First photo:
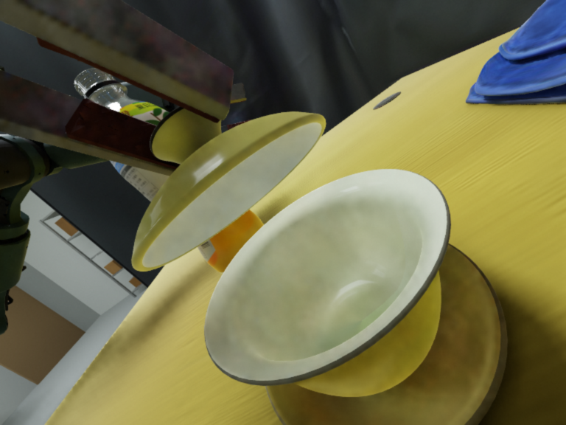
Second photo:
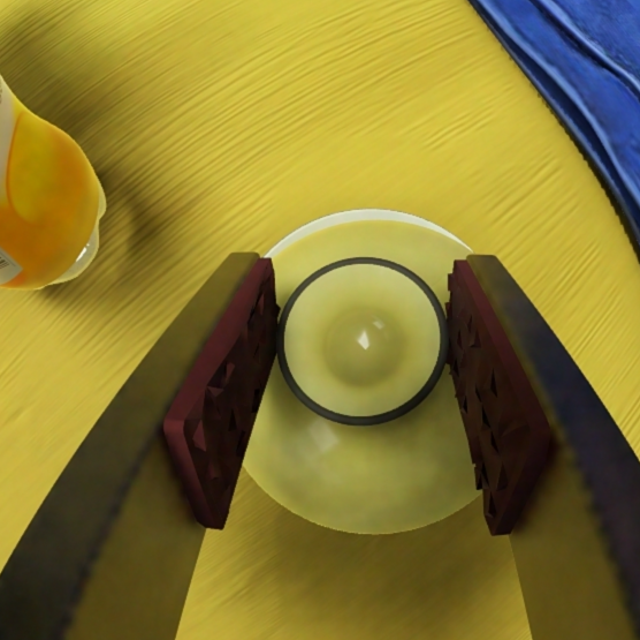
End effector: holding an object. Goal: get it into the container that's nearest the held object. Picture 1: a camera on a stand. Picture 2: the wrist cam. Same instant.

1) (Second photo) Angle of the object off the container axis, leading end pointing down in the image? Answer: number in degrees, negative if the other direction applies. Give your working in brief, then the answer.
Leading end at (372, 368)
30 mm back along its center line: (361, 338)
If it were straight, that would be at (411, 373)
The difference has a component of 35.2 px up in the image
At about 6.28 px/mm, that's 35.2 / 6.28 = 5.6 mm
Its tail end leans asin(5.6 / 30) = 11° that way, so its leading end points down in the image
Answer: 11
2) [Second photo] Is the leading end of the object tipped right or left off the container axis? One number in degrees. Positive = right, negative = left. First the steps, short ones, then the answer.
Leading end at (372, 368)
30 mm back along its center line: (361, 338)
If it were straight, that would be at (411, 373)
The difference has a component of 47.8 px left
At about 6.09 px/mm, that's 47.8 / 6.09 = 7.8 mm
Its tail end leans asin(7.8 / 30) = 15° that way, so its leading end points right
Answer: 15
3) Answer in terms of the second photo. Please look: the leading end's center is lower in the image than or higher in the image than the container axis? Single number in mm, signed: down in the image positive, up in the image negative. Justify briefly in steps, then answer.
Leading end at (372, 368), container at (382, 357)
Gap along the axis ≈ 25.2 mm
Pushed straight in, it lands at (354, 366)
Its miss has a component of 8.8 px down in the image
Scale that way ≈ 3.49 px/mm
Offset = 8.8 / 3.49 = 2.5 mm
Answer: 2.5
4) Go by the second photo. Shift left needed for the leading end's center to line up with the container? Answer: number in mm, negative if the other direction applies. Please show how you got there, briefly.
Leading end at (372, 368), container at (382, 357)
Gap along the axis ≈ 25.2 mm
Pushed straight in, it lands at (354, 366)
Its miss has a component of 28.4 px left
Scale that way ≈ 3.42 px/mm
Offset = 28.4 / 3.42 = 8.3 mm
Answer: -8.3
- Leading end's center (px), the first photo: (243, 199)
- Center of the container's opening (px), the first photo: (302, 241)
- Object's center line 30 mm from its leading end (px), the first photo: (189, 134)
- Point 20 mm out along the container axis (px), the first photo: (270, 200)
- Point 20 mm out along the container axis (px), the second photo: (401, 357)
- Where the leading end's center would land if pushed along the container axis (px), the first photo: (284, 249)
